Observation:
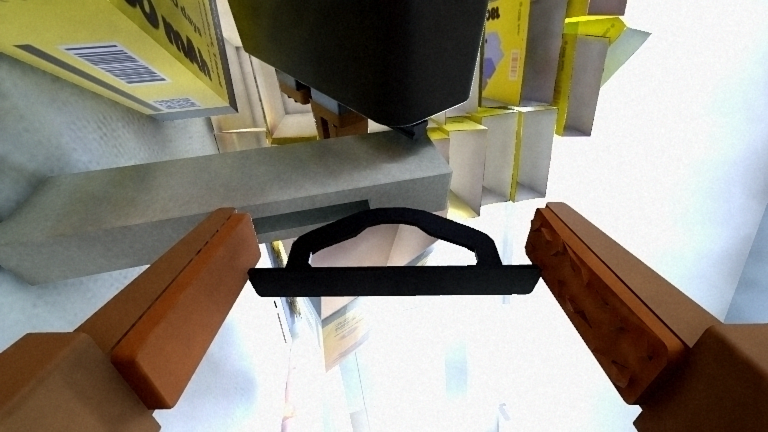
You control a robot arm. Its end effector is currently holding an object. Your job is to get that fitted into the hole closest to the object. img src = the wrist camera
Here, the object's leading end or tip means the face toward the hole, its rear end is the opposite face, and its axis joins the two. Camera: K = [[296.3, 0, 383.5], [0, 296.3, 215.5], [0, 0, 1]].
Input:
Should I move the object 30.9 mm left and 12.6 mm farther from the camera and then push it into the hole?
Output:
Not yet. Tilt the object's rear end 13.7 degrees right, pivoting on its leading end. Then make that move, and push it straight in.

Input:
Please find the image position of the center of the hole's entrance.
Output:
(289, 220)

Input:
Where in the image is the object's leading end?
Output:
(391, 209)

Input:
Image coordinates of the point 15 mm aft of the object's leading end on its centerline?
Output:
(392, 250)

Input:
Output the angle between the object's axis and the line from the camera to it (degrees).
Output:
41.9

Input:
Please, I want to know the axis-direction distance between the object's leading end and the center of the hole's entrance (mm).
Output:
16.4

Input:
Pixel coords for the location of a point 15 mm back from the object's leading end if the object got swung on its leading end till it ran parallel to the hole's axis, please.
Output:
(407, 249)

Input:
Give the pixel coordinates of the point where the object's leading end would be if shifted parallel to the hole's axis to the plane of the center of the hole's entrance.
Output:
(378, 175)
